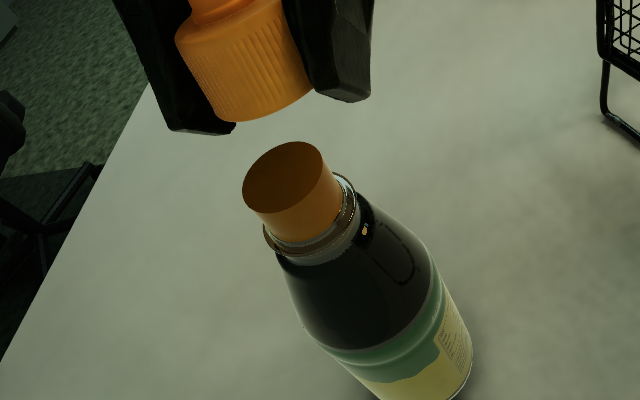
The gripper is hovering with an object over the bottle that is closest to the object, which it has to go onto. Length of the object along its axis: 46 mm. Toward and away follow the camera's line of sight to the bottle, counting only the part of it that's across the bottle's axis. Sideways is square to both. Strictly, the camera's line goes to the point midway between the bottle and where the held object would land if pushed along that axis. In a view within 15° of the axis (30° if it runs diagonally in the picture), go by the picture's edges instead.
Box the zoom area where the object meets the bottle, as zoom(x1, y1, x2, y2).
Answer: zoom(200, 0, 490, 290)
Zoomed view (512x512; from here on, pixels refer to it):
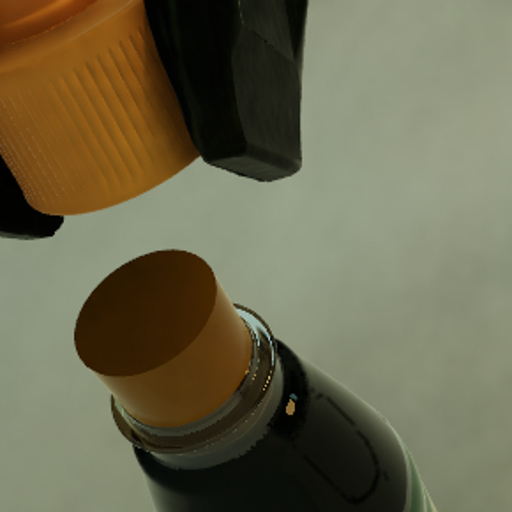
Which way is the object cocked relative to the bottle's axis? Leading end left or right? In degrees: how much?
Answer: 4° left
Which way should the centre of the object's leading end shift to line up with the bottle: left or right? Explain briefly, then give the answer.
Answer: Leading end at (130, 143), bottle at (143, 310)
Gap along the axis ≈ 28.5 mm
Pushed straight on, it lands at (213, 276)
Its miss has a component of 76.9 px right
Scale that way ≈ 6.3 px/mm
Offset = 76.9 / 6.3 = 12.2 mm
So: Left
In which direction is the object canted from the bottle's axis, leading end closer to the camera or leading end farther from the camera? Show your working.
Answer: If it were straight, the object would be seen about 58° from end-on
It's seen about 67° from end-on
Its top leans 67 - 58 = 9° farther from the camera, so its leading end points closer to the camera
So: Closer
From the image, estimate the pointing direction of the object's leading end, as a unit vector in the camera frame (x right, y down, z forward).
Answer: [0.40, 0.69, 0.60]
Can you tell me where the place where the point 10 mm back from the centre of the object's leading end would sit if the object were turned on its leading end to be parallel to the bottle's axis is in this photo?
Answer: (93, 84)
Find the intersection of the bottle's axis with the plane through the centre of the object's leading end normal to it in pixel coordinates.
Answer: (49, 185)
